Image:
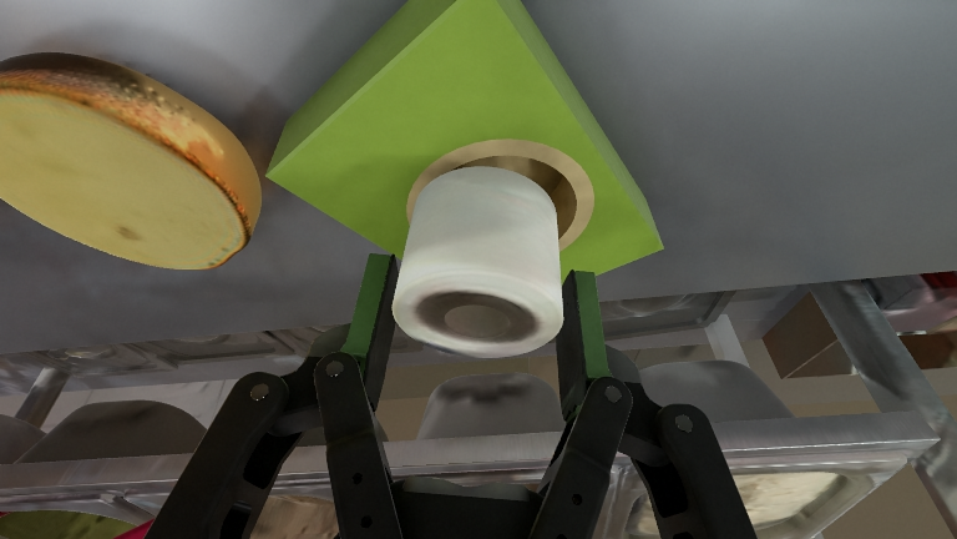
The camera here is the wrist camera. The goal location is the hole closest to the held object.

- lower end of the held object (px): (484,221)
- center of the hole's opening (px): (500,216)
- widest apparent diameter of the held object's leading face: 142 px
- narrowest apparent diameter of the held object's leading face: 100 px
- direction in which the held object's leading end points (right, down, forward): [0.07, -0.80, 0.60]
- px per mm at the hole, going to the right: 2.4
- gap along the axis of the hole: 3.2 mm
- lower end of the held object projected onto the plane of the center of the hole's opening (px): (484,215)
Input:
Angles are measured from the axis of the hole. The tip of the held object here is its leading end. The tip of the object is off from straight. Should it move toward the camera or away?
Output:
toward
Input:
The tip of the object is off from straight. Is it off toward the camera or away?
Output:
away
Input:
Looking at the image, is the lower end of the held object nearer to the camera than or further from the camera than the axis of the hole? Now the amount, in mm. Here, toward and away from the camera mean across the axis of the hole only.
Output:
nearer, 1.0 mm
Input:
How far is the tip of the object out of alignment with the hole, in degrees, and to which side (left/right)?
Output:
5 degrees, right
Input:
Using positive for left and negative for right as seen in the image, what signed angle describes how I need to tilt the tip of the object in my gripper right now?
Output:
5°
